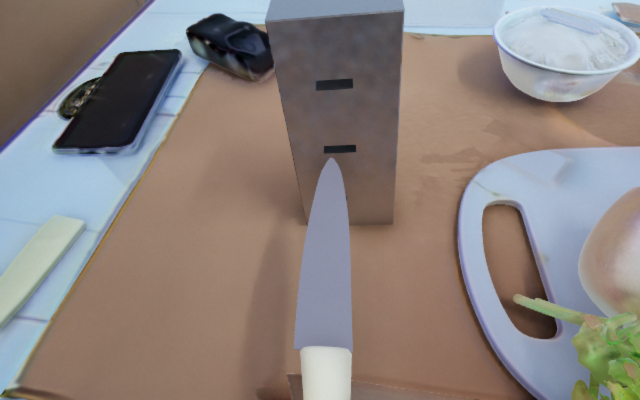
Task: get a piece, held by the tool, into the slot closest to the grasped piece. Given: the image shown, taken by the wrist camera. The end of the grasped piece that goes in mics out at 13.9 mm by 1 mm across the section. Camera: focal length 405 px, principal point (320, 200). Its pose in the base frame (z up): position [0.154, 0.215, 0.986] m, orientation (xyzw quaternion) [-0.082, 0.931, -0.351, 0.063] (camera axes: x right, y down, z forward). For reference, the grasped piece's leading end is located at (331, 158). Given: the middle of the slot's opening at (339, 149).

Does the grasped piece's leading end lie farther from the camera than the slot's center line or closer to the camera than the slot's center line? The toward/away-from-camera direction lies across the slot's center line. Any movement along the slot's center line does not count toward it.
closer
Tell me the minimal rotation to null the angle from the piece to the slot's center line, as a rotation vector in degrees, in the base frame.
[3, 1, 0]
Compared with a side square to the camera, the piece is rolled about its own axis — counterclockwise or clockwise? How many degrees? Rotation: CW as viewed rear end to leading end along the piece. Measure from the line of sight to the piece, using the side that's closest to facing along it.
clockwise, 5°
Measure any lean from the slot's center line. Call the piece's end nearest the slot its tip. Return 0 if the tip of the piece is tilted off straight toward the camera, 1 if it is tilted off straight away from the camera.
0
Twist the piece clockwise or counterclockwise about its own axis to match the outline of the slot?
counterclockwise
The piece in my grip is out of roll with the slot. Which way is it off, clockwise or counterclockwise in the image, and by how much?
Clockwise, by 11°.
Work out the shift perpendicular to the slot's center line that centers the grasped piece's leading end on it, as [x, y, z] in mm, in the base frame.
[-3.9, -0.6, -5.9]
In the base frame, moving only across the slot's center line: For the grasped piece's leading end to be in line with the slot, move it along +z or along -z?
-z
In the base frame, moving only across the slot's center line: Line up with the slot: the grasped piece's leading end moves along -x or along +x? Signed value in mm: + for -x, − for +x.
4
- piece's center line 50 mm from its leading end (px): (328, 236)
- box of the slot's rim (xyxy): [322, 144, 356, 153]
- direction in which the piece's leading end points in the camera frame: [0.05, -0.79, 0.62]
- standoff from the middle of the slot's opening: 14 mm
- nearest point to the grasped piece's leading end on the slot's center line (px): (339, 165)
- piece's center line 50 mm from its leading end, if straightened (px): (328, 233)
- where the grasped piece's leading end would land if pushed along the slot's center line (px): (332, 141)
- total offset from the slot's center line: 7 mm
